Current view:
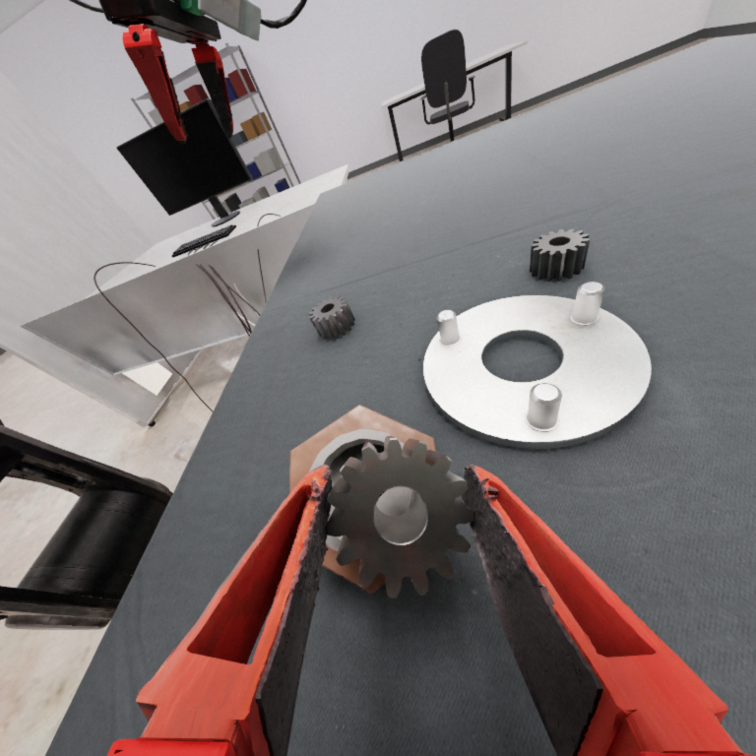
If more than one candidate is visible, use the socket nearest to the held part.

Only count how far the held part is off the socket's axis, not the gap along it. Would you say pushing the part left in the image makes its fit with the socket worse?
No

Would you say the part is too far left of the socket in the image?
No

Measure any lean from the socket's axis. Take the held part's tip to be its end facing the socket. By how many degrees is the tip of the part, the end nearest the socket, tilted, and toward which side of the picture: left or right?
2.9° to the left

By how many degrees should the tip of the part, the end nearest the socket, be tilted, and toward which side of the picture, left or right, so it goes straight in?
2.9° to the right

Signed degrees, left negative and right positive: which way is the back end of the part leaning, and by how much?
+2.9°

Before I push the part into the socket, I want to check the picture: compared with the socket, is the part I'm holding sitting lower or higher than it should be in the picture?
lower

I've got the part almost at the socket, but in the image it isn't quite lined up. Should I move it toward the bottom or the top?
top

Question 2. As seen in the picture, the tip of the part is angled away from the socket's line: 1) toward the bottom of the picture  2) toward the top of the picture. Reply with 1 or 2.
2

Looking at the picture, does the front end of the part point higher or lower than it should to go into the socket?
higher
